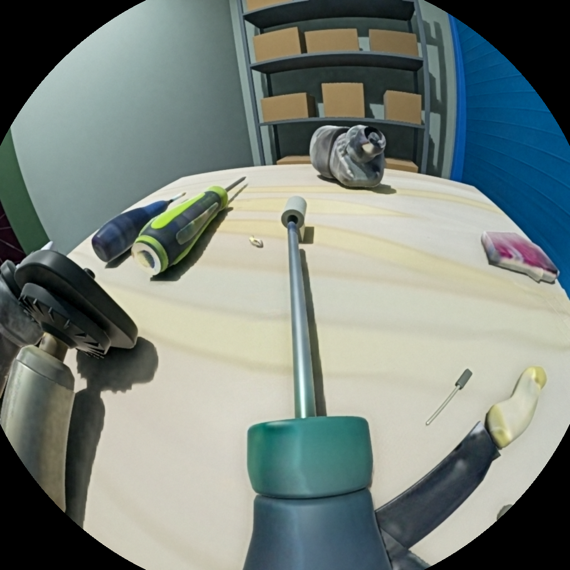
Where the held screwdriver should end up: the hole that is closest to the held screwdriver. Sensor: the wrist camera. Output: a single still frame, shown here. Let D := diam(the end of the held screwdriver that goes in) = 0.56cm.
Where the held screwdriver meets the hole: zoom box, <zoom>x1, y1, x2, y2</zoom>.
<zoom>240, 170, 340, 270</zoom>
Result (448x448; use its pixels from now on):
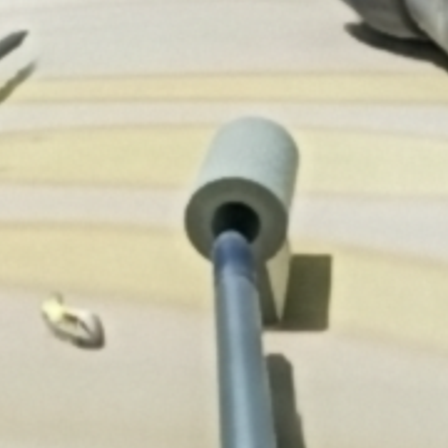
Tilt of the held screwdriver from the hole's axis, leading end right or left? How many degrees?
left, 9°
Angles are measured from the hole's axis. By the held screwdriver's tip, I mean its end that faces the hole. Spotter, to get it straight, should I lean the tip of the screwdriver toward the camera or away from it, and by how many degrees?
Toward the camera, 3°
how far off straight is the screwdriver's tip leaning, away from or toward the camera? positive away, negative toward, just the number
+3°
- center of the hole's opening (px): [235, 224]
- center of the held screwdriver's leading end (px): [230, 242]
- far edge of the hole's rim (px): [229, 246]
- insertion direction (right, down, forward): [0.15, -0.67, 0.73]
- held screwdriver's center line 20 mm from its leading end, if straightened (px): [209, 315]
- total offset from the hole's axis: 0.0 mm
